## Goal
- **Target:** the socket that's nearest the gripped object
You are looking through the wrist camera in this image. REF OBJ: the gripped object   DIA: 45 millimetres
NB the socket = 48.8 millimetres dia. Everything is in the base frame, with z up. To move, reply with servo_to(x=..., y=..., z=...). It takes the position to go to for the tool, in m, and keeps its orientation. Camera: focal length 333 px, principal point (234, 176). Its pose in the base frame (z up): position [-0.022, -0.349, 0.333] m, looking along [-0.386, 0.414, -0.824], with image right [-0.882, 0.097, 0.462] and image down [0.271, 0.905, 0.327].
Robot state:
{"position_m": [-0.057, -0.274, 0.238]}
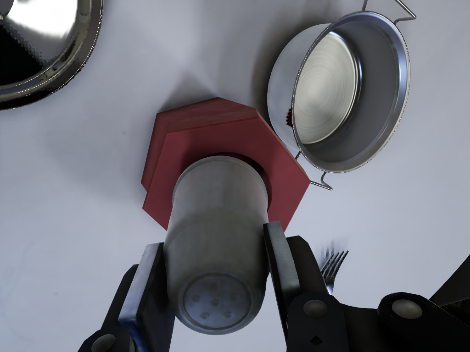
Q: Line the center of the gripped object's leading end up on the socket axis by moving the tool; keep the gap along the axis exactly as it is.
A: servo_to(x=-0.059, y=-0.269, z=0.239)
